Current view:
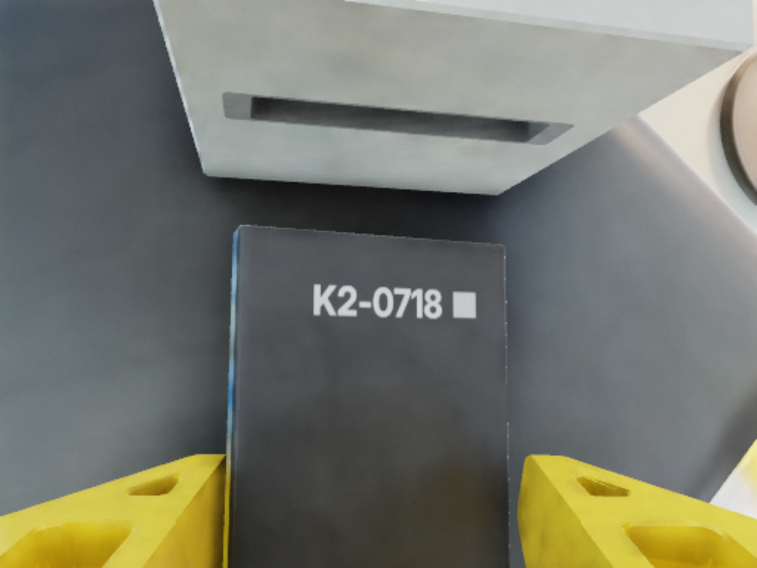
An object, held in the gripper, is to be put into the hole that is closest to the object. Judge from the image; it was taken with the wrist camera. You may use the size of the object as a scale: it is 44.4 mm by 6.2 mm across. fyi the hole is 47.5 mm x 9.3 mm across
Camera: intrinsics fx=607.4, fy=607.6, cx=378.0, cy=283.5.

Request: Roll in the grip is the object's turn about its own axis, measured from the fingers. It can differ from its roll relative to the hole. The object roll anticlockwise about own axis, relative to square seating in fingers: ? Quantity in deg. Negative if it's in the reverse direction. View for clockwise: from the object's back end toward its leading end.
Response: -21
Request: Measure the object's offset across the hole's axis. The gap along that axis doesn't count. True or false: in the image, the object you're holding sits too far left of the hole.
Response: True
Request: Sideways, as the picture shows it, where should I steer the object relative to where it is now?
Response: Further right
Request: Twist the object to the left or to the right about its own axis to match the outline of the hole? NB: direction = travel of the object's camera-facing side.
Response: left
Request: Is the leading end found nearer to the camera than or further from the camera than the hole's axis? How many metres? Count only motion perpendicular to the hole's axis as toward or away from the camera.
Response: further, 0.0015 m
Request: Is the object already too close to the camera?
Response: No
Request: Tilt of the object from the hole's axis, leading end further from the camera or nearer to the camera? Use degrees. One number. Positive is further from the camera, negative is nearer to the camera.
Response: 1
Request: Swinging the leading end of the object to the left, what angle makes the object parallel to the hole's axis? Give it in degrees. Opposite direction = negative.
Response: 0
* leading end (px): (376, 238)
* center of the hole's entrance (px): (401, 121)
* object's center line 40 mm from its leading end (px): (375, 496)
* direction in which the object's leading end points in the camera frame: [0.01, -0.99, 0.11]
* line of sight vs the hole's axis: 70 deg
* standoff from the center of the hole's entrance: 0.0187 m
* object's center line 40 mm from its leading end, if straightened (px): (373, 495)
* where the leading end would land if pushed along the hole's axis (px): (378, 124)
